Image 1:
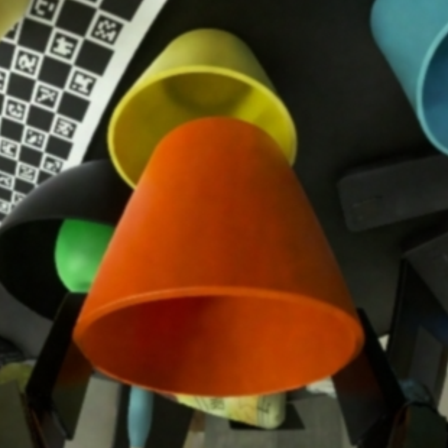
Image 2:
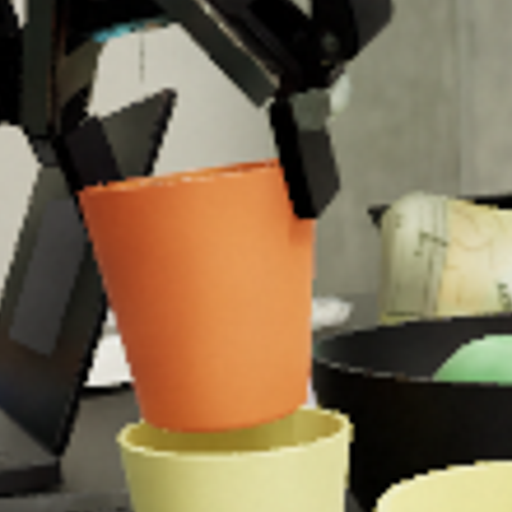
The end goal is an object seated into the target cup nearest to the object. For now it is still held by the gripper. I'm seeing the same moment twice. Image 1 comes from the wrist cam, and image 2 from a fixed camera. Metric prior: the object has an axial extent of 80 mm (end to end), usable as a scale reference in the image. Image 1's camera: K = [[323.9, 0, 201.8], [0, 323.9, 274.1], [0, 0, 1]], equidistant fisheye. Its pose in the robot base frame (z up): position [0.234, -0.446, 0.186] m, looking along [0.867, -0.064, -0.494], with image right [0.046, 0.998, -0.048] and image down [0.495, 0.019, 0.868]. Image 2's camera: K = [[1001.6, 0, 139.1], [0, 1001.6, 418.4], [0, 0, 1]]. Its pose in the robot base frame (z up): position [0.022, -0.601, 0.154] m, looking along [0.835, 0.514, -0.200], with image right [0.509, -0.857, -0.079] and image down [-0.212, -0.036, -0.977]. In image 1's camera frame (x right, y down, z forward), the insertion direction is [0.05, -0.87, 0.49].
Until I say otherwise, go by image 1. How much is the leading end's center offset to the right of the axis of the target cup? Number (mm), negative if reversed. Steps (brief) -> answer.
Leading end at (218, 175), target cup at (201, 152)
Gap along the axis ≈ 4.3 mm
Pushed straight in, it lands at (218, 168)
Its miss has a component of 18.1 px to the right
Scale that way ≈ 2.4 px/mm
Offset = 18.1 / 2.4 = 7.5 mm
Final answer: 7.5
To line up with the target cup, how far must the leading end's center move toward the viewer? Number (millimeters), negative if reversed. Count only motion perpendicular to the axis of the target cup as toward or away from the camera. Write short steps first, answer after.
Image 1: leading end at (218, 175), target cup at (201, 152)
Image 2: leading end at (225, 409), target cup at (232, 428)
Let g be the gap along the axis, d the offset away from image 1's camera, and s the offset to the right in image 1
s ≈ 7.6 mm
In image 1 it looks 9.1 mm out along the axis: 0.63 g + 0.78 d - 0.03 s = 9.1
In image 2 it looks 6.6 mm out along the axis: 0.98 g + 0.19 d + 0.11 s = 6.6
Solving: g = 4.2 mm, d = 8.5 mm
Final answer: 8.5
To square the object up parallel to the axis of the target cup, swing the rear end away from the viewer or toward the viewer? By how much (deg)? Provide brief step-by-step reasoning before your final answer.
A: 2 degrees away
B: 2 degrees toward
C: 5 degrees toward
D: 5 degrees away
If it were straight, the object would be seen about 43° from end-on
It's seen about 38° from end-on
Its rear end leans 43 - 38 = 5° toward the viewer, so its leading end points away from the viewer
Final answer: D
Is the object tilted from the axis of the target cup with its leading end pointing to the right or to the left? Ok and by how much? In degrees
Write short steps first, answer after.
Leading end at (218, 175)
50 mm back along its center line: (219, 273)
If it were straight, that would be at (215, 280)
The difference has a component of 2.4 px to the right
At about 3.1 px/mm, that's 2.4 / 3.1 = 0.8 mm
Its rear end leans asin(0.8 / 50) = 1° that way, so its leading end points to the left
Final answer: Left, 1 degree
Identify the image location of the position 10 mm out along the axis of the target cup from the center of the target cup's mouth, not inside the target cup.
(200, 168)
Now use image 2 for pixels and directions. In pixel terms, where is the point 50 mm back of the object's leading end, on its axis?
(207, 266)
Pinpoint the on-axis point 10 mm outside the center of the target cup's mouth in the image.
(231, 398)
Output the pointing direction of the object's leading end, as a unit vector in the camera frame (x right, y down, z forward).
[0.14, 0.95, 0.26]
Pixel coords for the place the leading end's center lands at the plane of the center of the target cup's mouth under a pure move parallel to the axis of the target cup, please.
(225, 421)
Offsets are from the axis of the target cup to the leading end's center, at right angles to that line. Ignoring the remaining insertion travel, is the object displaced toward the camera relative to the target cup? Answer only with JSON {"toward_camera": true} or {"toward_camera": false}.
{"toward_camera": false}
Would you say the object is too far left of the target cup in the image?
Yes
